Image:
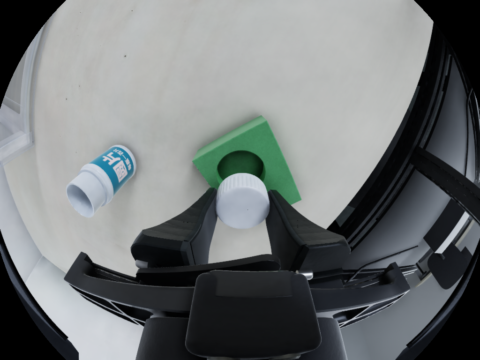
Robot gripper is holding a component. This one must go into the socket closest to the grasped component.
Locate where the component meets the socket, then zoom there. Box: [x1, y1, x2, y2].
[190, 130, 290, 230]
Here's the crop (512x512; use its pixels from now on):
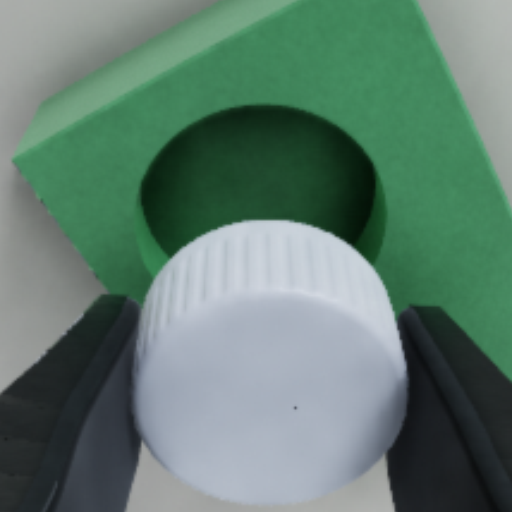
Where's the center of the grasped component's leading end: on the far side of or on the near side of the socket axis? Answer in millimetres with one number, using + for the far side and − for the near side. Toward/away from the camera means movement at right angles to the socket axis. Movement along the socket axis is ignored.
10.4
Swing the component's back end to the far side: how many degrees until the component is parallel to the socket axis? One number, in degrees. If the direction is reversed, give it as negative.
1
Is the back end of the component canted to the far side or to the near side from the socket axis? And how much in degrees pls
1 degree to the near side
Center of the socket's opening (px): [261, 223]
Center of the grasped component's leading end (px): [266, 330]
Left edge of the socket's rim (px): [135, 235]
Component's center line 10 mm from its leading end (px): [268, 372]
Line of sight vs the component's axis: 34 degrees
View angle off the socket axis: 28 degrees
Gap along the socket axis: 12.8 mm
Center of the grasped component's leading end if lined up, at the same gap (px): [265, 267]
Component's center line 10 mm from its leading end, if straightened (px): [270, 373]
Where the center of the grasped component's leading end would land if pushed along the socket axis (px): [262, 283]
